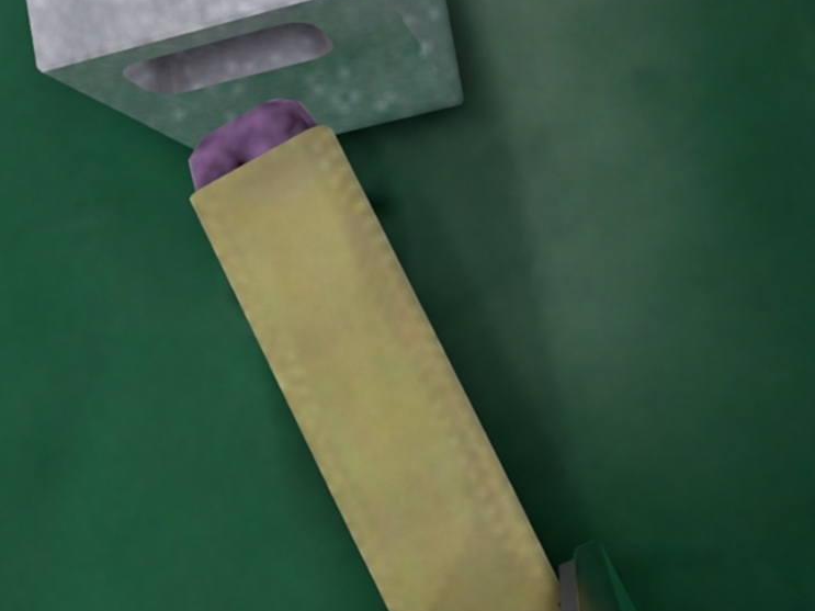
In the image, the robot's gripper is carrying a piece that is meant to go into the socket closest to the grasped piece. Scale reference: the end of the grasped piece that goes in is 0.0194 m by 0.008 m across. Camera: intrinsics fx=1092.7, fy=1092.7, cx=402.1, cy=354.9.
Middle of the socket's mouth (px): [229, 60]
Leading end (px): [240, 122]
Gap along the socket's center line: 0.73 cm
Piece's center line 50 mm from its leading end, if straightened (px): [308, 525]
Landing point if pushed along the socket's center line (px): [231, 65]

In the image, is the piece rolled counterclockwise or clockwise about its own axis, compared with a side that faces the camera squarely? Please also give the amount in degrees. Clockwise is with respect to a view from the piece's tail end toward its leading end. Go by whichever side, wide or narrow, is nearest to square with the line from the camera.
Counterclockwise, 11.5°

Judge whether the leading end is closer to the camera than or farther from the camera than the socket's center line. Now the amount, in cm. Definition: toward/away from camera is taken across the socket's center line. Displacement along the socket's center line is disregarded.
Farther, 0.17 cm

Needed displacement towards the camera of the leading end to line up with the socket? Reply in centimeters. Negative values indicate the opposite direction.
+0.17

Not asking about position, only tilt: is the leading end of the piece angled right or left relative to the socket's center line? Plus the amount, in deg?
Left, 16.3°

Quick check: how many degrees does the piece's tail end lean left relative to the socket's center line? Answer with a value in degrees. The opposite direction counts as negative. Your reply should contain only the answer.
-16.3

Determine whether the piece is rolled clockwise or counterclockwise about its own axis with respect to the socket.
Clockwise
